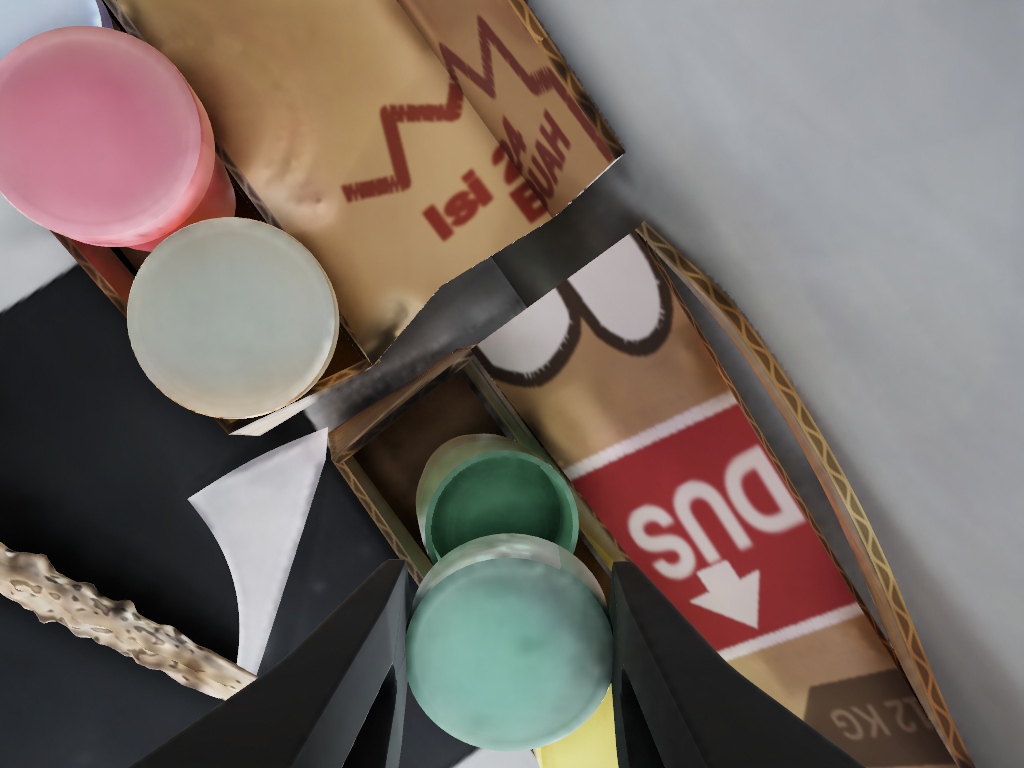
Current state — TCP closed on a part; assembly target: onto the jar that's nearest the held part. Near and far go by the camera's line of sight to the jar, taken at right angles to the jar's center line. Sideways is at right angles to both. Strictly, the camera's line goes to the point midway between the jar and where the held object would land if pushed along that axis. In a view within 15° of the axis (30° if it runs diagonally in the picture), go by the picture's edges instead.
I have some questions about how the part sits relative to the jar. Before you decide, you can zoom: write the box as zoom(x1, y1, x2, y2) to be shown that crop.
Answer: zoom(270, 258, 780, 768)
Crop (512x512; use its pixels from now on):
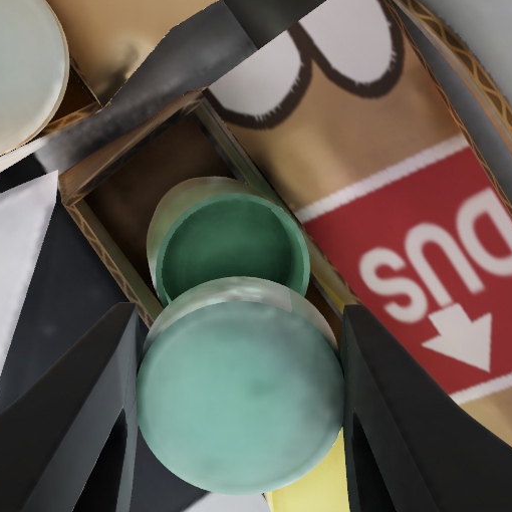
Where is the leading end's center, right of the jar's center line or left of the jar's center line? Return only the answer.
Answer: left
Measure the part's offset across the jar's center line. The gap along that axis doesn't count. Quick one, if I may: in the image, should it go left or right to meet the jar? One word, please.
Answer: right
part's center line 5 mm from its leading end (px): (240, 387)
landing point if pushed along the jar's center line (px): (233, 355)
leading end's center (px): (240, 370)
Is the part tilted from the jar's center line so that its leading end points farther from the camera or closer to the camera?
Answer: closer
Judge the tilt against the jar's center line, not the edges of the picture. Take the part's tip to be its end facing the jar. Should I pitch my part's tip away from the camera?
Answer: Yes.
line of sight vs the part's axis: 28°
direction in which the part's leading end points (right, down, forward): [0.00, -0.19, 0.98]
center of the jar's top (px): (234, 270)
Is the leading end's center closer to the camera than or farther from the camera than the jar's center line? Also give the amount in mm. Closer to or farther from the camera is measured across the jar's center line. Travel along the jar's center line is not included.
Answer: farther, 12 mm
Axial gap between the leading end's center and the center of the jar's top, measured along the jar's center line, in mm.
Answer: Can't tell exactly from nearly end-on: probably 4 to 18 mm. A look from the side would settle it.
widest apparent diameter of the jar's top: 158 px
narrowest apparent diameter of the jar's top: 151 px
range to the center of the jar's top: 12.9 cm
